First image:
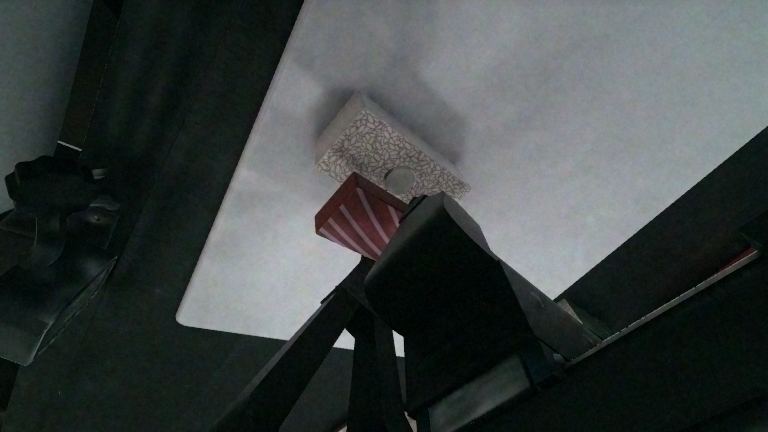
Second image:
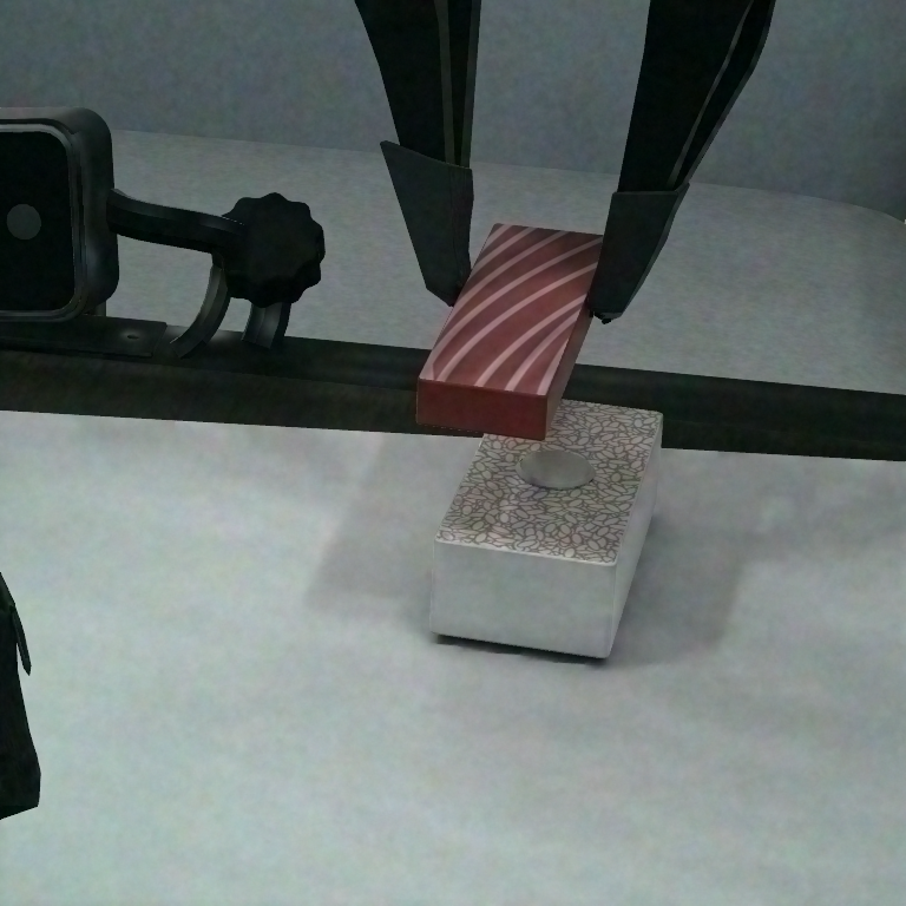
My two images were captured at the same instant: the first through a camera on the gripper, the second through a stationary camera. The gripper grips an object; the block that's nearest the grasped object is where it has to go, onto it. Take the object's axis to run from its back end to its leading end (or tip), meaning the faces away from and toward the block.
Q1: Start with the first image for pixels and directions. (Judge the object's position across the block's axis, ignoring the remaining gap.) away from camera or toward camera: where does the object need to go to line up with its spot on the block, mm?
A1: toward camera, 7.5 mm
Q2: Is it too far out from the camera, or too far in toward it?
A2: Too far out from the camera, 7.5 mm.
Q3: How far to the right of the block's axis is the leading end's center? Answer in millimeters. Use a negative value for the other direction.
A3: -6.1
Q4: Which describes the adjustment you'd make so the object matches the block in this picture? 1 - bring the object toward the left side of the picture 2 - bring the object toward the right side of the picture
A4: 2
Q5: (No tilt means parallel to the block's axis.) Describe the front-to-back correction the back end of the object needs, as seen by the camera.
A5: Leaning toward the camera
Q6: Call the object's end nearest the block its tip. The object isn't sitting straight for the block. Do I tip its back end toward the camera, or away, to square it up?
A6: Toward
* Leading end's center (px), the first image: (406, 234)
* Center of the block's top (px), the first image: (400, 181)
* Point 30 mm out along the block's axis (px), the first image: (417, 223)
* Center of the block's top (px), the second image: (556, 466)
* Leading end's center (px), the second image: (516, 349)
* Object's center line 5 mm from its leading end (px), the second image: (517, 325)
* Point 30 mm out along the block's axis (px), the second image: (565, 328)
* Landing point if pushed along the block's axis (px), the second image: (508, 467)
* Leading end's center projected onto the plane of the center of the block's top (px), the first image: (392, 198)
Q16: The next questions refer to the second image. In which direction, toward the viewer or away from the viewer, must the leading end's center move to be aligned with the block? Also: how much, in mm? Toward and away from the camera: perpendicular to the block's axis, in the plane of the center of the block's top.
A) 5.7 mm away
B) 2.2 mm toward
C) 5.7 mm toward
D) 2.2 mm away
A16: D
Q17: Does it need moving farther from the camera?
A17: Yes.
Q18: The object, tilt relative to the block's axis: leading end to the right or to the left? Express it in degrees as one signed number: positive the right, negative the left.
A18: 0.7
